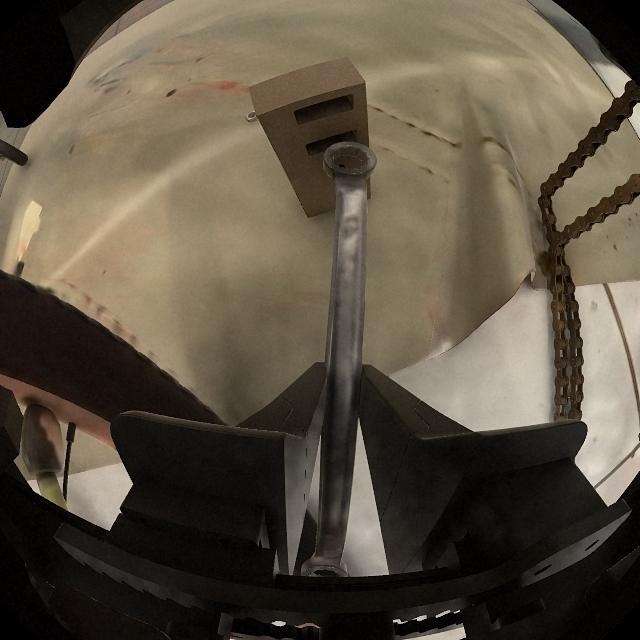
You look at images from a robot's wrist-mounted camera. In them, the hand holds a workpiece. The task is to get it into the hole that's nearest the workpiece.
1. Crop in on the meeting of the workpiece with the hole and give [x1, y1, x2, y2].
[260, 30, 540, 310]
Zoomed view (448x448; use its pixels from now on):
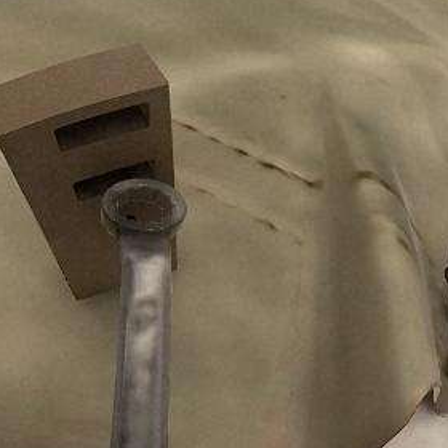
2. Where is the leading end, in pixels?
(143, 185)
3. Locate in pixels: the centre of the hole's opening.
(115, 180)
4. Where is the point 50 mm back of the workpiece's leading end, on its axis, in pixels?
(138, 340)
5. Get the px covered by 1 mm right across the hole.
3.3
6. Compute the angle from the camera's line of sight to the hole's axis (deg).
49°
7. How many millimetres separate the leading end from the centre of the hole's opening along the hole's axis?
5 mm
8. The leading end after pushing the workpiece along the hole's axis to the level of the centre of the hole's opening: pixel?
(137, 173)
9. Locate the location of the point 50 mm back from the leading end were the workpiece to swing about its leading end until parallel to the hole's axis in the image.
(205, 328)
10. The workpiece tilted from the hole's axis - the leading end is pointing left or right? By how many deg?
right, 20°
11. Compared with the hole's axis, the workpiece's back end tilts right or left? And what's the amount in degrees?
left, 20°
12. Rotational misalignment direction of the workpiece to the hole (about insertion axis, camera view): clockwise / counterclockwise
clockwise
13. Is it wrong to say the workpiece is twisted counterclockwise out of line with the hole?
Yes
